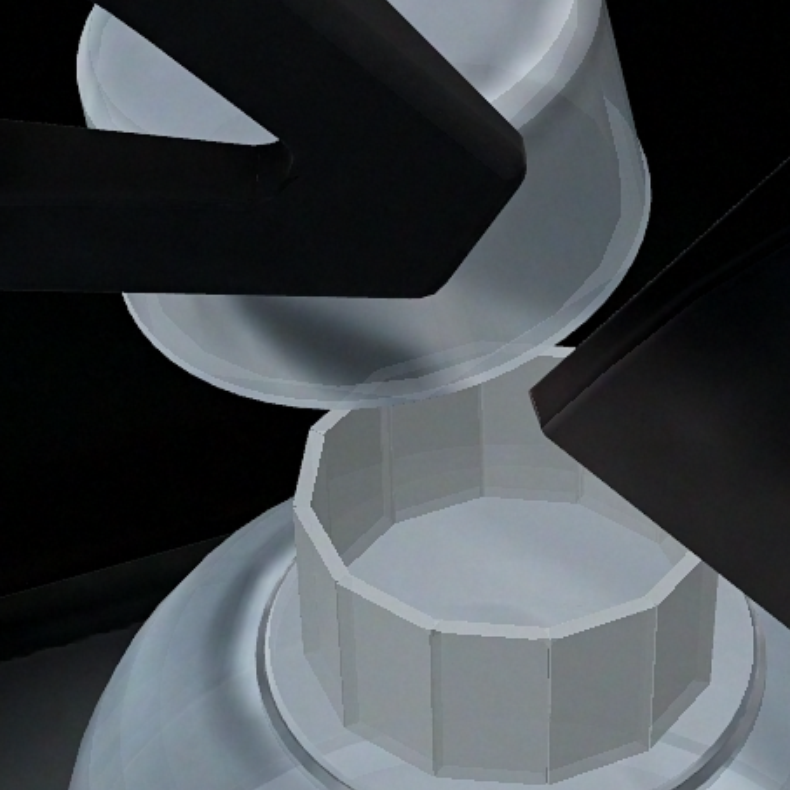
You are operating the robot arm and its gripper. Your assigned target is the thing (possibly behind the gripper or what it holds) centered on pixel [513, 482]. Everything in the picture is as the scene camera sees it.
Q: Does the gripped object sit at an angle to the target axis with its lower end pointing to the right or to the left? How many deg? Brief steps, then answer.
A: Lower end at (384, 214)
10 mm back along its center line: (360, 116)
If it were straight, that would be at (380, 110)
The difference has a component of 20.5 px to the left
At about 13.21 px/mm, that's 20.5 / 13.21 = 1.6 mm
Its back end leans asin(1.6 / 10) = 9° that way, so its lower end points to the right
=> right, 9°

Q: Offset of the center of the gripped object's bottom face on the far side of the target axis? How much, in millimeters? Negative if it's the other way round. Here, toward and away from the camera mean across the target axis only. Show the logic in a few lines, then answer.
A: Lower end at (384, 214), target at (513, 482)
Gap along the axis ≈ 23.7 mm
Pushed straight on, it lands at (393, 434)
Its miss has a component of 49.2 px further from the camera
Scale that way ≈ 8.17 px/mm
Offset = 49.2 / 8.17 = 6.0 mm
=> +6.0

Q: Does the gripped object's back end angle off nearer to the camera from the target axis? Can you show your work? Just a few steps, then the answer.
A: Lower end at (384, 214)
10 mm back along its center line: (360, 116)
If it were straight, that would be at (380, 110)
The difference has a component of 3.6 px nearer to the camera
At about 7.94 px/mm, that's 3.6 / 7.94 = 0.5 mm
Its back end leans asin(0.5 / 10) = 3° that way, so its lower end points further from the camera
=> yes

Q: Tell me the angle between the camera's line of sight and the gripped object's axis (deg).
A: 50°

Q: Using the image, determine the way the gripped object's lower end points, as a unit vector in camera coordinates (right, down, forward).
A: [0.09, 0.65, 0.76]

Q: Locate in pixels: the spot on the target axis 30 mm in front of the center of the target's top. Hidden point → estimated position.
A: (513, 197)

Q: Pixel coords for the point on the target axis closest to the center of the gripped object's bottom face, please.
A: (513, 262)

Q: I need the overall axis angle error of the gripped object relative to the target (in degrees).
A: 9°
